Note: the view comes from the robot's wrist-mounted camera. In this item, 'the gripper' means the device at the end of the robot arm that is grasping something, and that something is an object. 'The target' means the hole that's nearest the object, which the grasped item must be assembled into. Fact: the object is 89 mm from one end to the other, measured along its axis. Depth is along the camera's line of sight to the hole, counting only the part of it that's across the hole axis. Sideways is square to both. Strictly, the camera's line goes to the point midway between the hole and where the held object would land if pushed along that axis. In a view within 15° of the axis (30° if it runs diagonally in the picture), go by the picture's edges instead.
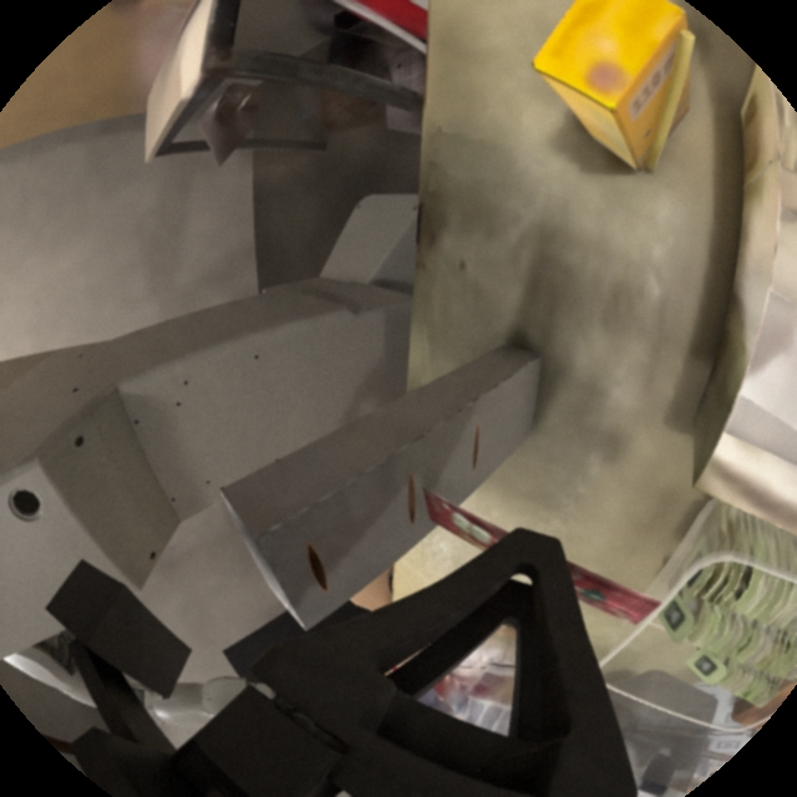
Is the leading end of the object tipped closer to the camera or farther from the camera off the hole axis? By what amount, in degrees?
2° closer

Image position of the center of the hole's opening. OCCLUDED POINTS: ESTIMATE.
x=411, y=501

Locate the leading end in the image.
x=425, y=504

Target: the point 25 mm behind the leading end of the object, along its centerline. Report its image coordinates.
x=483, y=536

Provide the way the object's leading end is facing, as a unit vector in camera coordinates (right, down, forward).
[-0.74, -0.29, 0.61]

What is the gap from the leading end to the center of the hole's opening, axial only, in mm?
5.9

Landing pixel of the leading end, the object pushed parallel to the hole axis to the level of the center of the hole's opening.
x=414, y=497
